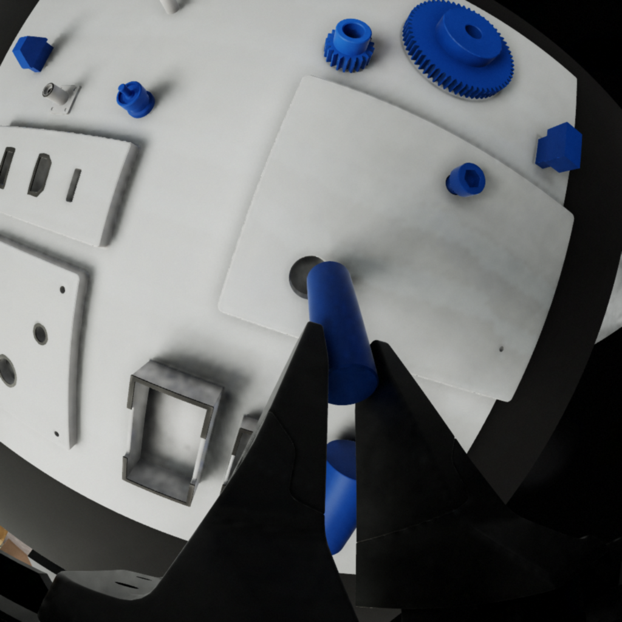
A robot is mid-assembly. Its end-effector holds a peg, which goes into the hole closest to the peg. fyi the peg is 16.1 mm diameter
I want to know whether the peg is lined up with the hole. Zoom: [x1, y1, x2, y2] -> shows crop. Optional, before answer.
[190, 150, 440, 400]
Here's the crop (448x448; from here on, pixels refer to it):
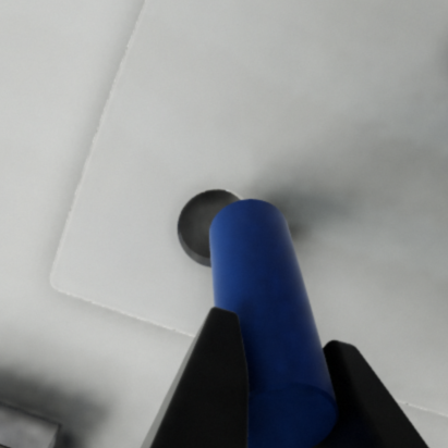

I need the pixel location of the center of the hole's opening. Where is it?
(217, 228)

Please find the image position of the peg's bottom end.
(248, 232)

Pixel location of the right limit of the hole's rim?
(256, 228)

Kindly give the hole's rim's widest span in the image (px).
78

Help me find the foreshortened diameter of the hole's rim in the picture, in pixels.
77

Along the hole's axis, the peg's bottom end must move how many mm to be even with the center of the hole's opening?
Hard to tell from nearly end-on: roughly 0 to 11 mm. A side view would help.

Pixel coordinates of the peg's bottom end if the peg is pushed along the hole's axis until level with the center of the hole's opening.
(245, 229)

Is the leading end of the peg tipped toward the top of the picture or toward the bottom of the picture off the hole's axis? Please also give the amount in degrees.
27 deg up

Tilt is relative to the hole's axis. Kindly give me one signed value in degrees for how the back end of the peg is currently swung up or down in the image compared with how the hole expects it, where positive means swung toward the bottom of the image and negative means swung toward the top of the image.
+27°
